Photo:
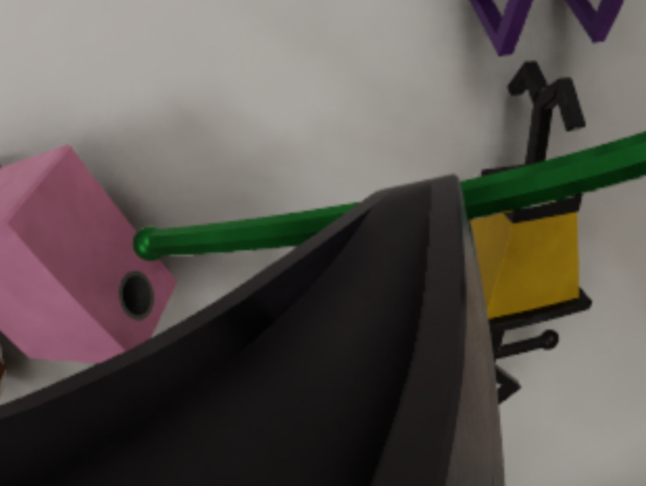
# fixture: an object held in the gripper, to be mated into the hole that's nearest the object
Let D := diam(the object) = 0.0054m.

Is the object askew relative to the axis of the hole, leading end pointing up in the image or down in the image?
Up

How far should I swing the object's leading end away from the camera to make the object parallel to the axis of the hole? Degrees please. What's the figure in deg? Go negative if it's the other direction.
-6

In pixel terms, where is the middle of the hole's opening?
[137, 295]

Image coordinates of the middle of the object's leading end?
[138, 244]

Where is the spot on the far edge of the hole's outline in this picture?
[150, 293]

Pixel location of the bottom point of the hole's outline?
[140, 315]

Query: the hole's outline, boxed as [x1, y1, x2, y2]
[122, 275, 151, 315]

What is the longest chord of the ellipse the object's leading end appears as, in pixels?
31 px

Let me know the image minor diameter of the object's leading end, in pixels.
23 px

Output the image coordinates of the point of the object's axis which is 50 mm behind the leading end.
[474, 199]

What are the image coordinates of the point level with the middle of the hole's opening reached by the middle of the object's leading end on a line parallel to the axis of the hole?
[124, 246]

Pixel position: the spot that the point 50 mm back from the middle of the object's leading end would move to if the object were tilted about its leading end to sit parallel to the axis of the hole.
[475, 160]

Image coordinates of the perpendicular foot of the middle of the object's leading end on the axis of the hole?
[151, 294]
